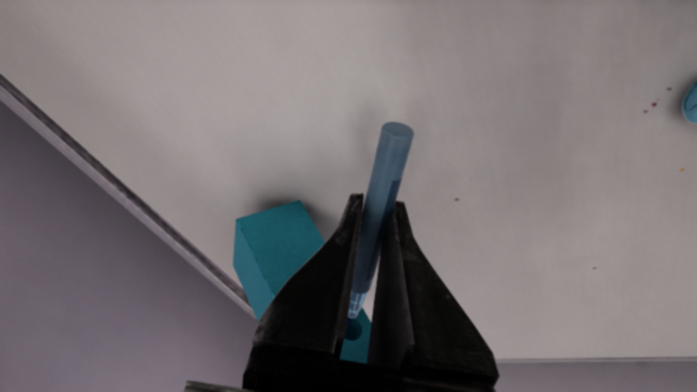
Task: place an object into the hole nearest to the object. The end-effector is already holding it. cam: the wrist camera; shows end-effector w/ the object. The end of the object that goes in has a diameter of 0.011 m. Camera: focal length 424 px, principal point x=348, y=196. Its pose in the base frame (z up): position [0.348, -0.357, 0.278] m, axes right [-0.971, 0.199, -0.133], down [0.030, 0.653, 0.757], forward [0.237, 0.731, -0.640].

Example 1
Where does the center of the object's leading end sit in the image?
x=349, y=321
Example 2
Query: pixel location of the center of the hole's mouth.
x=351, y=329
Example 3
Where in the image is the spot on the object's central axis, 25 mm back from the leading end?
x=358, y=287
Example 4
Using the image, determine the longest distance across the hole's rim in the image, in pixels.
24
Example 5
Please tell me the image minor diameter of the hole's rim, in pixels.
21
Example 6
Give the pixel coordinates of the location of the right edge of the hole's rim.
x=362, y=330
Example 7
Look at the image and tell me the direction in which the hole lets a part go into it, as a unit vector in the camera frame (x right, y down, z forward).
[-0.24, 0.60, 0.76]
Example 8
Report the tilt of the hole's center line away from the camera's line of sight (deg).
25
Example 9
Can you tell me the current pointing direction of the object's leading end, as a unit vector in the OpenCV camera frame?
[-0.16, 0.80, 0.58]
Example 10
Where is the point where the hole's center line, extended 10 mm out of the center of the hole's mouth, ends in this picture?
x=356, y=321
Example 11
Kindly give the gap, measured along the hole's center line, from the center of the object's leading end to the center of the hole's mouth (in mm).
7
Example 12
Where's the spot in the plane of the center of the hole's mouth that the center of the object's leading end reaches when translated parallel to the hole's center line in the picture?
x=345, y=327
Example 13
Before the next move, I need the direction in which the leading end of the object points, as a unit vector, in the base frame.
[0.31, 0.92, 0.25]
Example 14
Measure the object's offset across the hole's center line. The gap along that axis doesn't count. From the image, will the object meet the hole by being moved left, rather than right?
No
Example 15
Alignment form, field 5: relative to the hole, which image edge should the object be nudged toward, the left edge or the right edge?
Right edge
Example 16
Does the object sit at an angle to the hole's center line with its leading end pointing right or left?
Right
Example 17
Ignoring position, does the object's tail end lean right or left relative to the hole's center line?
Left
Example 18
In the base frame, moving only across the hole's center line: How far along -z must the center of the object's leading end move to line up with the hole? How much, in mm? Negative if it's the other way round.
0
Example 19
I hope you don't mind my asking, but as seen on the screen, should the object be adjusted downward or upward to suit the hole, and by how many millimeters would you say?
Downward, 1 mm
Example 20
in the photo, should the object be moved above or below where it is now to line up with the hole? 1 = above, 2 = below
2
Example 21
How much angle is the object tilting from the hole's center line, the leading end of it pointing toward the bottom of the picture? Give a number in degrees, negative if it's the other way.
15
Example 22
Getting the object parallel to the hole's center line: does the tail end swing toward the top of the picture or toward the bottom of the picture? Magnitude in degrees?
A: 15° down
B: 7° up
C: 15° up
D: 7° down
A
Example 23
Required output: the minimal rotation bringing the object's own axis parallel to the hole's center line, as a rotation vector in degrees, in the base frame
[-13, 6, -7]
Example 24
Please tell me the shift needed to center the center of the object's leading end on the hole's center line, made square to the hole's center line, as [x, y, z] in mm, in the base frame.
[-2.5, 1.2, 0.5]
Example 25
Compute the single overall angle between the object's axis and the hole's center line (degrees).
16
